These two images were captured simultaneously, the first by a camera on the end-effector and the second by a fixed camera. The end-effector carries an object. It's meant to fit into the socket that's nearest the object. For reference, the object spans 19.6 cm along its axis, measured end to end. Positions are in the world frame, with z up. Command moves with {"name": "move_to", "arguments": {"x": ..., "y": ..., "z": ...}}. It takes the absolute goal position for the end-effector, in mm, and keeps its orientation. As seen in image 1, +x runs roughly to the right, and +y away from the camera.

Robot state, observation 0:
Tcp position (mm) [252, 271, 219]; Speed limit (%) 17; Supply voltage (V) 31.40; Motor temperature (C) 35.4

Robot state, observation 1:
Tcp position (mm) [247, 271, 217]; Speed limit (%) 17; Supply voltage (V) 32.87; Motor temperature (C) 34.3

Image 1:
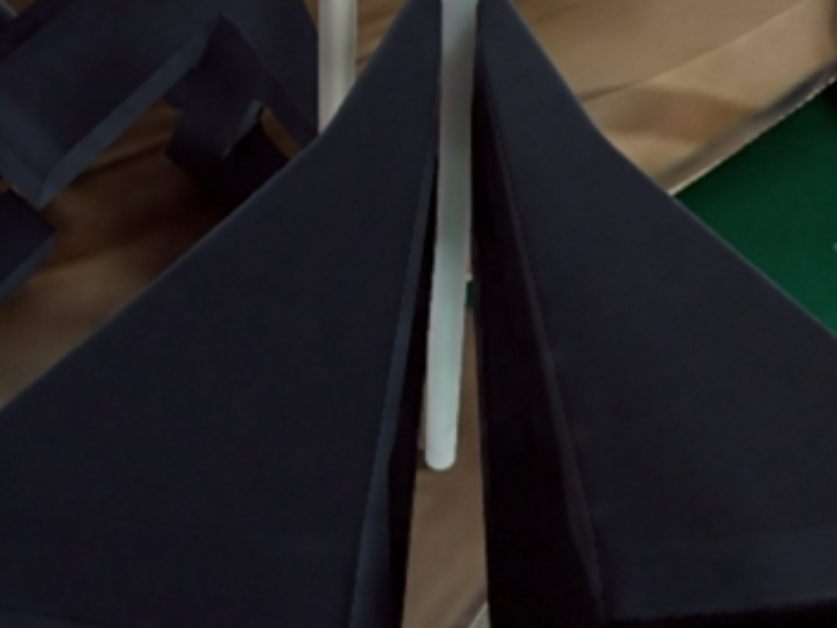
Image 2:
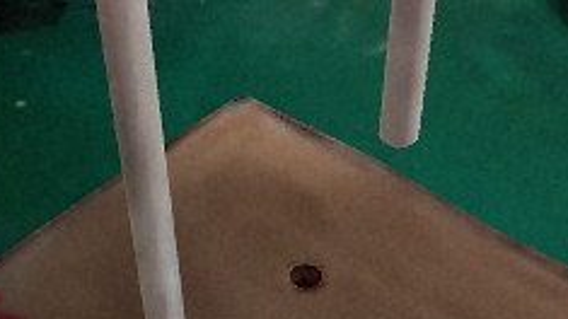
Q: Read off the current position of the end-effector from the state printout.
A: [247, 271, 217]
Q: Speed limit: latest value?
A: 17%
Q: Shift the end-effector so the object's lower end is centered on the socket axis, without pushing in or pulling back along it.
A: {"name": "move_to", "arguments": {"x": 244, "y": 281, "z": 217}}
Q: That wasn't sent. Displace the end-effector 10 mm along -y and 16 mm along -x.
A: {"name": "move_to", "arguments": {"x": 231, "y": 261, "z": 217}}
